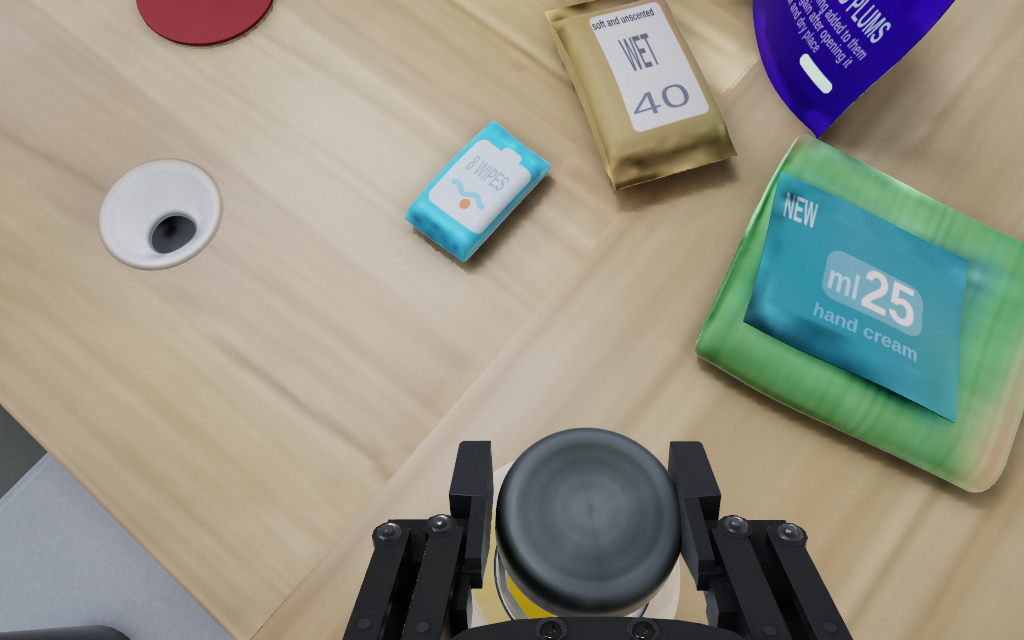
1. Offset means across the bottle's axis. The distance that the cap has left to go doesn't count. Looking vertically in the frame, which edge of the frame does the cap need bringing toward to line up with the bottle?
The bottom edge
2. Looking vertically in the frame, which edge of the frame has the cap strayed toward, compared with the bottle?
The top edge
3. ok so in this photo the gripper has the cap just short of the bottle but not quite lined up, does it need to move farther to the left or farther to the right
farther to the left
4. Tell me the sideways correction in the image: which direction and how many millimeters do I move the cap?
Left, 3 mm
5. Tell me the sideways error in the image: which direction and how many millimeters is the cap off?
Right, 3 mm
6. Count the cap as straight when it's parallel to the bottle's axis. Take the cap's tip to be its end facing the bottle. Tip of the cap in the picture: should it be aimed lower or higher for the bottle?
higher
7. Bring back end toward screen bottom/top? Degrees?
Toward screen bottom, 14°
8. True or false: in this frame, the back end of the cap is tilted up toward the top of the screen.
True
